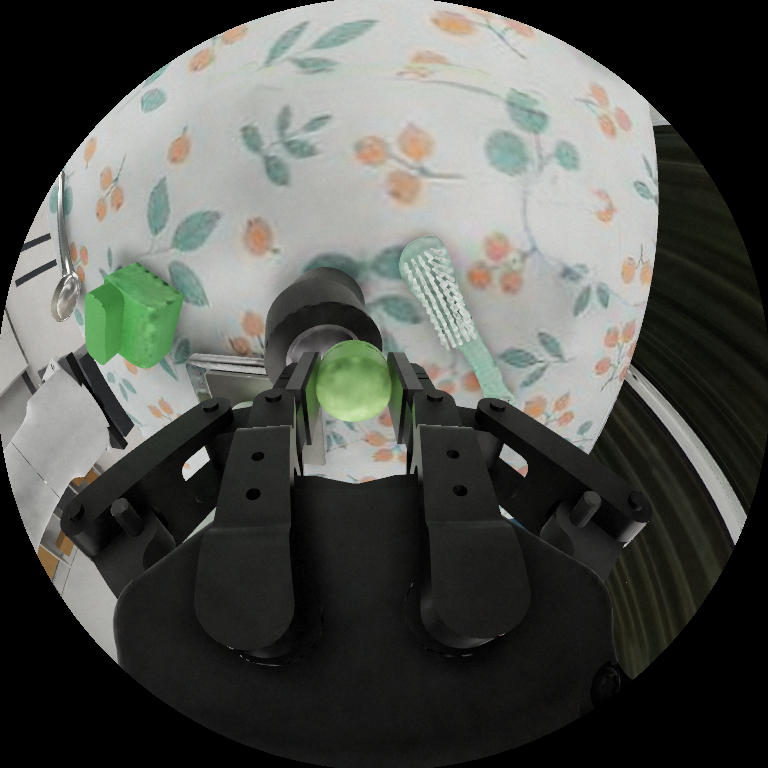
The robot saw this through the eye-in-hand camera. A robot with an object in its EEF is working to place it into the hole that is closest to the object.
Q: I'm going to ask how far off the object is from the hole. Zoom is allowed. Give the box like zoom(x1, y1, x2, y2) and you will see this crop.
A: zoom(260, 270, 440, 450)
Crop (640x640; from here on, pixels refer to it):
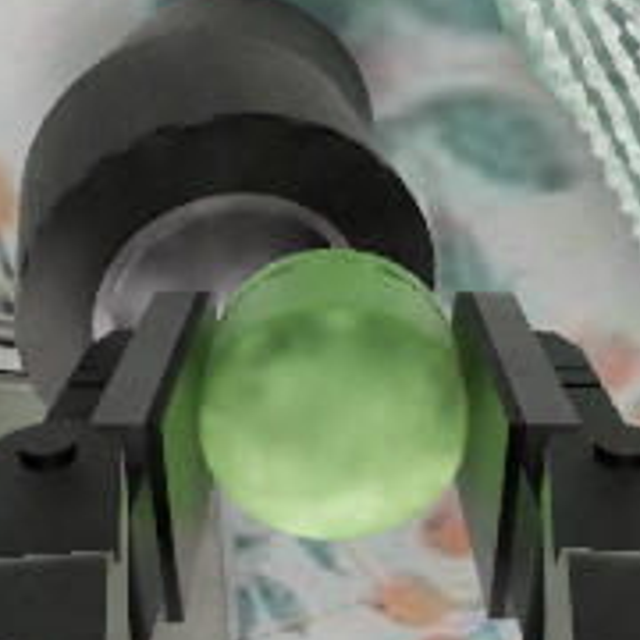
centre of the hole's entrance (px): (231, 318)
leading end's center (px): (333, 364)
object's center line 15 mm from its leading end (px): (334, 426)
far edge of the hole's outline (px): (266, 405)
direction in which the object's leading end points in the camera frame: [-0.11, -0.48, 0.87]
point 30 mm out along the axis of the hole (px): (279, 473)
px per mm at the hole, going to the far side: 6.2
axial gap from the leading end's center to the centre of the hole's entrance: 1.28 cm
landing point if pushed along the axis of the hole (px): (308, 308)
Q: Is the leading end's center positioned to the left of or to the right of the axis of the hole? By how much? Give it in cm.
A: right, 1.01 cm
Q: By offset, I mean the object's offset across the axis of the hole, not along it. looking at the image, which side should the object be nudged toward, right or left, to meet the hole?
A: left
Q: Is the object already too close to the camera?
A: No
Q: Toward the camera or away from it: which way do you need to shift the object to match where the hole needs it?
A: Toward
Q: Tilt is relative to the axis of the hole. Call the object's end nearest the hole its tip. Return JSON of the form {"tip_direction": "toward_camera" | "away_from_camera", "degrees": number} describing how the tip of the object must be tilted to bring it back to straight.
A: {"tip_direction": "toward_camera", "degrees": 15}
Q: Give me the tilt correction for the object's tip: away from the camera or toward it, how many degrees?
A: Toward the camera, 15°
